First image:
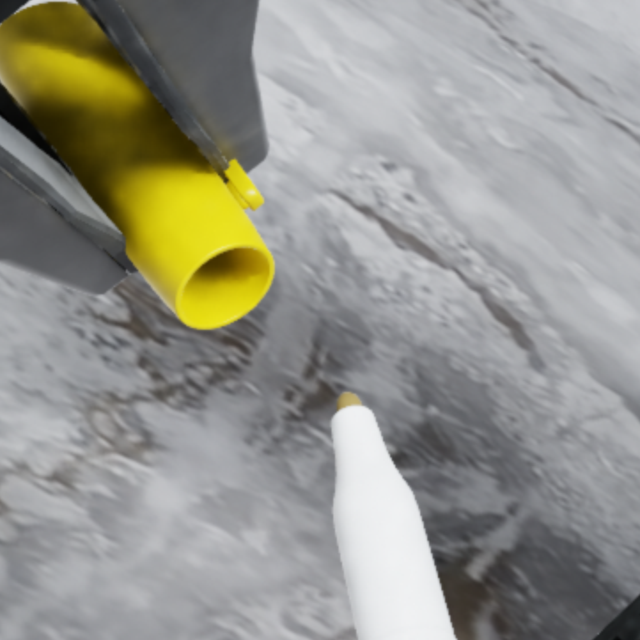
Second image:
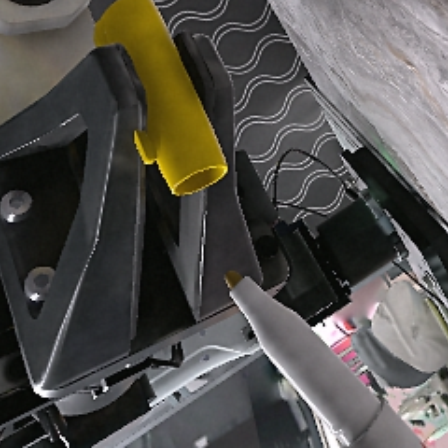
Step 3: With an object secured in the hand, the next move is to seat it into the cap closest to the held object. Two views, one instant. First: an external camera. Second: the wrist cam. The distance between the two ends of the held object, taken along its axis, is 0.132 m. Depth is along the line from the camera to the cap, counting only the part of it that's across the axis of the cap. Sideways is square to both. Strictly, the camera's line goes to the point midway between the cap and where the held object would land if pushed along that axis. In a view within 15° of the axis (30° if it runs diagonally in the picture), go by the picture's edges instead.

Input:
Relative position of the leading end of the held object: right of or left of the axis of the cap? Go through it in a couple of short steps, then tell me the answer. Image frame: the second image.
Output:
Leading end at (227, 272), cap at (200, 180)
Gap along the axis ≈ 17.6 mm
Pushed straight in, it lands at (187, 181)
Its miss has a component of 12.7 px left
Scale that way ≈ 5.71 px/mm
Offset = 12.7 / 5.71 = 2.2 mm
Answer: left

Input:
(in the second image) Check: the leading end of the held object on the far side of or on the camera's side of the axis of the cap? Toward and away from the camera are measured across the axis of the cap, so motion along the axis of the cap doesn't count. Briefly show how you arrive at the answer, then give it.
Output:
The second image: leading end at (227, 272), cap at (200, 180)
The first image: leading end at (345, 393), cap at (225, 286)
Let g be the gap along the axis, d the offset away from the second image's camera, and s the offset to the right in the second image
s ≈ -2.2 mm
In the second image it looks 15.9 mm out along the axis: 0.95 g + 0.3 d = 15.9
In the first image it looks 14.8 mm out along the axis: 0.78 g - 0.57 d + 0.25 s = 14.8
Solving: g = 17.6 mm, d = -2.8 mm
Answer: camera's side

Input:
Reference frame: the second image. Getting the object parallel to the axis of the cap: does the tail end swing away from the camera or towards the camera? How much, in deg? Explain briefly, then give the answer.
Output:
If it were straight, the object would be seen about 81° from end-on
It's seen about 88° from end-on
Its tail end leans 88 - 81 = 7° away from the camera, so its leading end points towards the camera
Answer: towards, 7°

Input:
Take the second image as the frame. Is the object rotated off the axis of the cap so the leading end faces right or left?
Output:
left
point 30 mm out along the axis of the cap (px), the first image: (376, 491)
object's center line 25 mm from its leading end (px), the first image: (400, 614)
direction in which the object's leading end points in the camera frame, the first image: [-0.15, -0.79, 0.59]
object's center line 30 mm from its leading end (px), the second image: (351, 411)
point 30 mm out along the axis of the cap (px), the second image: (270, 336)
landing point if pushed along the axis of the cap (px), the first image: (258, 276)

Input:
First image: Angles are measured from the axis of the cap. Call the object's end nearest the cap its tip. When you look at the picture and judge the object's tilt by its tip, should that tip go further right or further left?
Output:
The tip should go further left.

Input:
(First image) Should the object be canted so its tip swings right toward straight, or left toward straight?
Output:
Left
